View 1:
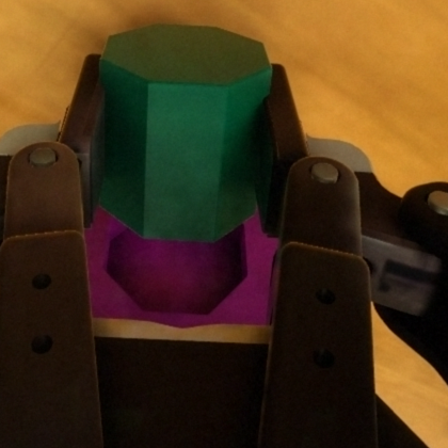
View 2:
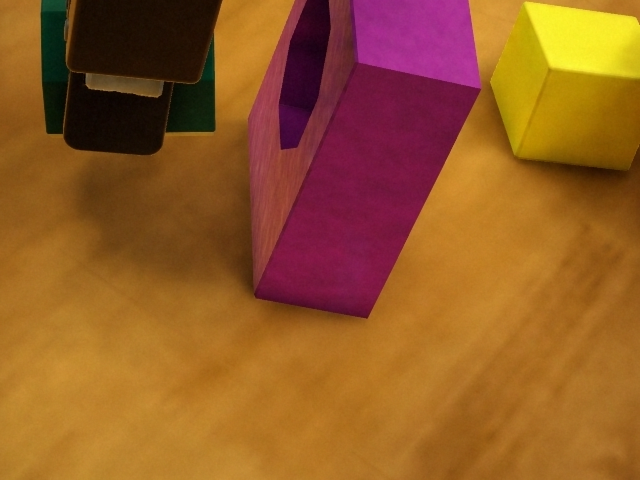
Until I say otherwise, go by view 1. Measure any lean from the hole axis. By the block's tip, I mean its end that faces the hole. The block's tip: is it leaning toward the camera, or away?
toward
